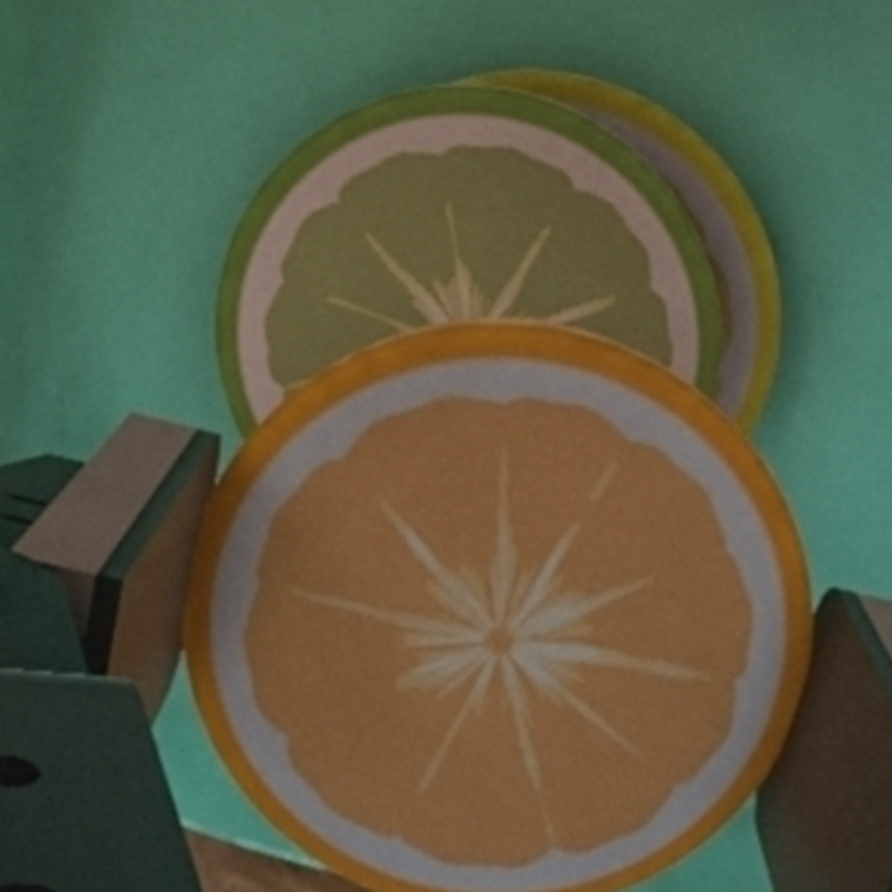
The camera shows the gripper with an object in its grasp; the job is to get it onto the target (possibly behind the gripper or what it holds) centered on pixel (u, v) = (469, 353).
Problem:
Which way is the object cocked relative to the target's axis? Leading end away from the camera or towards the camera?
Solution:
Away
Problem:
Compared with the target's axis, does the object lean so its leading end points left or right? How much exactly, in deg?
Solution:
Left, 1°
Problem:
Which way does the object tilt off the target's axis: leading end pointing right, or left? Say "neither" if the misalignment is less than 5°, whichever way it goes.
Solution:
neither
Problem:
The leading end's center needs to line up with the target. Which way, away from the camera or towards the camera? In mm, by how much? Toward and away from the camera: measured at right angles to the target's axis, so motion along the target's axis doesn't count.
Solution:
Towards, 10.6 mm
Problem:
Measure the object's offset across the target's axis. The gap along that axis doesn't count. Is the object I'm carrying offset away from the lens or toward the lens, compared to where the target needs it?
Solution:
It's offset away from the lens.
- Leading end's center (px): x=500, y=606
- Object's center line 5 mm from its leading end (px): x=500, y=627
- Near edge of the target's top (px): x=492, y=87
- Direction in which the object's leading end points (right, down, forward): [-0.05, -0.38, 0.92]
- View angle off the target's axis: 17°
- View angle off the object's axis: 20°
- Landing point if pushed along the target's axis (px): x=509, y=458
